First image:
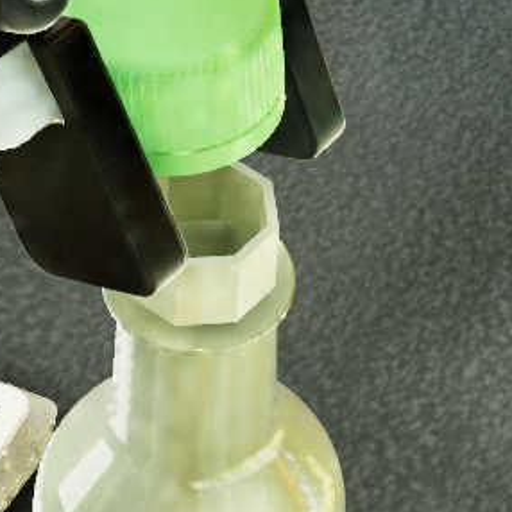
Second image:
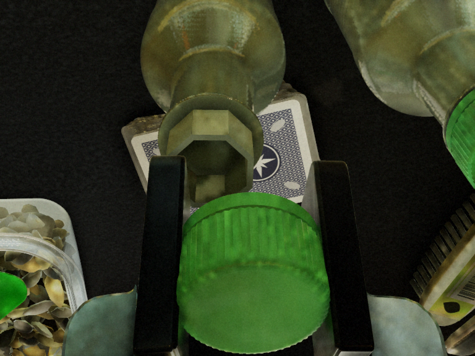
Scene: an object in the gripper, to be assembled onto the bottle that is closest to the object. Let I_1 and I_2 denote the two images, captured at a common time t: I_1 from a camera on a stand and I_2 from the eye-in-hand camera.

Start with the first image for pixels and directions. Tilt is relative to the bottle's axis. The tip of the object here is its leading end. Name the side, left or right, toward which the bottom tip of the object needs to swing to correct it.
left

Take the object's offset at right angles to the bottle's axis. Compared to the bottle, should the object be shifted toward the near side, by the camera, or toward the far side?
Toward the far side, 7.4 mm.

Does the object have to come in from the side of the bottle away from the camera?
No

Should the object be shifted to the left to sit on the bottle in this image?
No

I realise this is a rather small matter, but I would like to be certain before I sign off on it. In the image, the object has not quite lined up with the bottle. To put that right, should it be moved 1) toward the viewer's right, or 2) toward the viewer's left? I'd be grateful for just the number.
1

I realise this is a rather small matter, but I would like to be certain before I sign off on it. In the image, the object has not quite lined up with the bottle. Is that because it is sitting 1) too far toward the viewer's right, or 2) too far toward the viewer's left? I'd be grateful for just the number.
2

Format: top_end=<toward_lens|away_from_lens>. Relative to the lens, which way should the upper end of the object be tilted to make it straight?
top_end=toward_lens

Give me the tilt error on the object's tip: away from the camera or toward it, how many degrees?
Toward the camera, 4°
